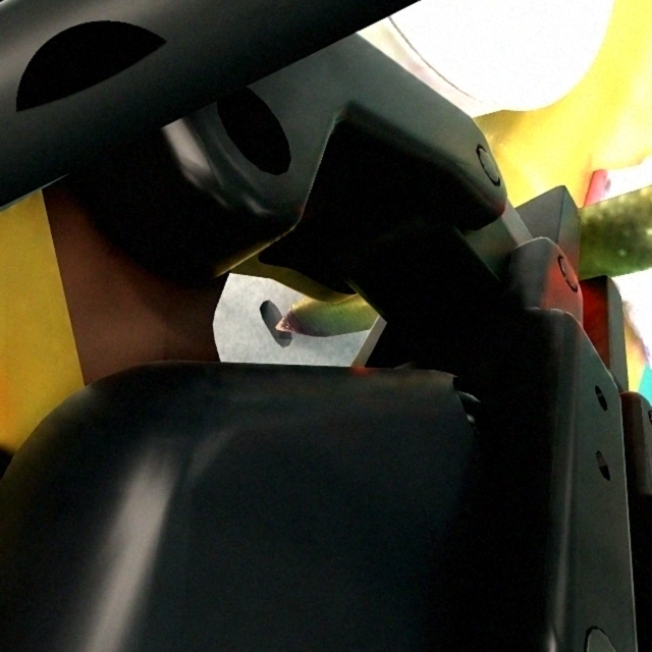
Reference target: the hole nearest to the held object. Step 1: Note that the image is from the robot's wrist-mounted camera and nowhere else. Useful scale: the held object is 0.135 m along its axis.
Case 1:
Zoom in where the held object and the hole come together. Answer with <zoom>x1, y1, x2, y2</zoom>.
<zoom>230, 240, 440, 450</zoom>
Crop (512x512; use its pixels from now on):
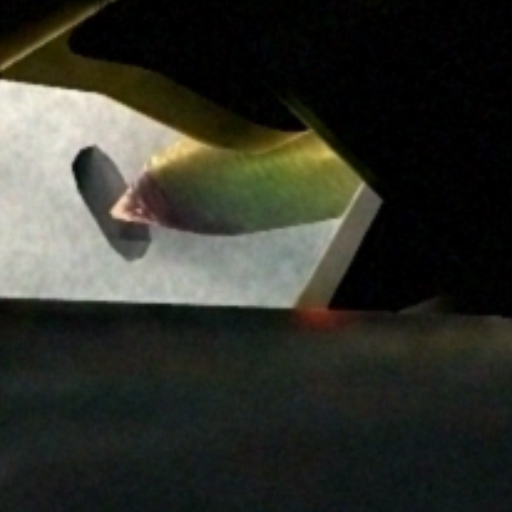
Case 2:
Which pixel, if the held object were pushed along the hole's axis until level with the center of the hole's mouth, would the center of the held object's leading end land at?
[92, 214]
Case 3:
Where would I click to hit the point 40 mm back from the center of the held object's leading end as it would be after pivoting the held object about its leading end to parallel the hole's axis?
[314, 219]
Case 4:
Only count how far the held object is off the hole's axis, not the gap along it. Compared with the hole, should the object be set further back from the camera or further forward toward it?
Further back
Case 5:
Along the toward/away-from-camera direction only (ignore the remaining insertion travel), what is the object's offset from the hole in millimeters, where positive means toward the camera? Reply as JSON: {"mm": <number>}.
{"mm": 3}
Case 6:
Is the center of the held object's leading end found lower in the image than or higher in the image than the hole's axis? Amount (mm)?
Lower, 1 mm
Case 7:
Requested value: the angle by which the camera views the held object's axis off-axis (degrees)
33 deg
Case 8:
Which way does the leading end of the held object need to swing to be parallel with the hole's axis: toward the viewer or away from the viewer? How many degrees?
Toward, 4 deg
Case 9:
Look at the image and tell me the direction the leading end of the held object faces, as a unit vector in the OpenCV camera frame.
[-0.58, 0.14, 0.80]
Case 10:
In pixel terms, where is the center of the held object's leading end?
[111, 214]
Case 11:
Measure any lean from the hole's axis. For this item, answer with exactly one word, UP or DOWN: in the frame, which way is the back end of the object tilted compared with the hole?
UP
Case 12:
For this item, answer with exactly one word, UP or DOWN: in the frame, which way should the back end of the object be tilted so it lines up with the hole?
DOWN
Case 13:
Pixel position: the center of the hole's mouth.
[112, 204]
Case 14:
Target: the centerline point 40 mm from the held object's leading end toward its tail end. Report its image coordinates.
[296, 167]
